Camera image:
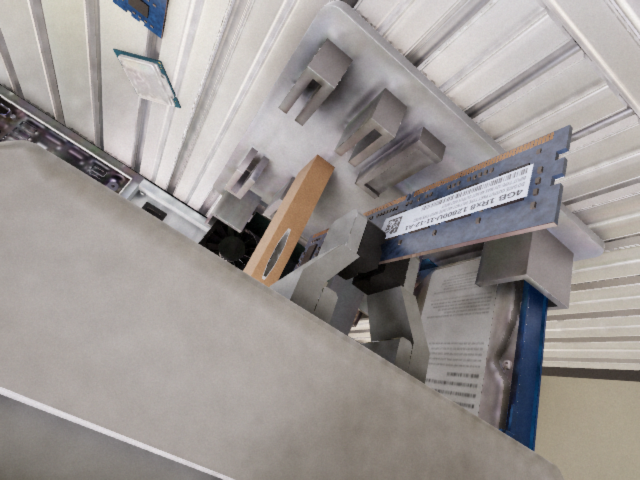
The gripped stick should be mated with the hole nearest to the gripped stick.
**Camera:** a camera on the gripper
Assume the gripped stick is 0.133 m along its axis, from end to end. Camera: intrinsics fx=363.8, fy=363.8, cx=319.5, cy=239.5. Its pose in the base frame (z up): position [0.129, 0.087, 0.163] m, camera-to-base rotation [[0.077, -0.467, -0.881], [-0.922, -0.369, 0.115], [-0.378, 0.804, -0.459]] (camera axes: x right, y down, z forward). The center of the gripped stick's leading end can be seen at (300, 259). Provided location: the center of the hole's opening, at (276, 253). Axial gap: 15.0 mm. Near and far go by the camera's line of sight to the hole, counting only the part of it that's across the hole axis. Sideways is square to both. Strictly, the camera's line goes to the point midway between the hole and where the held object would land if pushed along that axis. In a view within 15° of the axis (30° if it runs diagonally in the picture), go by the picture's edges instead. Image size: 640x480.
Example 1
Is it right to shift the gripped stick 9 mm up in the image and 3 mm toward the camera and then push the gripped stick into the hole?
No. Tilt the gripped stick's rear end 4 degrees up in the image, pivoting on its leading end. Then make that move, and slide it straight in.
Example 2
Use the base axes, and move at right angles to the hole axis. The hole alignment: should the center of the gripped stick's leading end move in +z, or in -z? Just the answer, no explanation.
-z
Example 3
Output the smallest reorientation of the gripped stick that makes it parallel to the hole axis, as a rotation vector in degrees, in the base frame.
[1, 2, 3]
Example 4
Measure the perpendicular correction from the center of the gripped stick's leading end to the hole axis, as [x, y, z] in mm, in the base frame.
[4.1, 8.4, -2.1]
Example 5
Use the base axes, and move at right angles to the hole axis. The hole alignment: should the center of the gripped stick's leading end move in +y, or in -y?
+y
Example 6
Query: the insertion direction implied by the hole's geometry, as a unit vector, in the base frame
[-0.90, 0.44, 0.00]
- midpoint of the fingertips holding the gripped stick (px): (376, 235)
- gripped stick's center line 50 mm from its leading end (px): (353, 241)
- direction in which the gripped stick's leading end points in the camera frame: [-0.50, 0.19, 0.85]
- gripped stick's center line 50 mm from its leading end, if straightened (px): (351, 234)
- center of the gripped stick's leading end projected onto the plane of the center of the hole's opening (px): (288, 264)
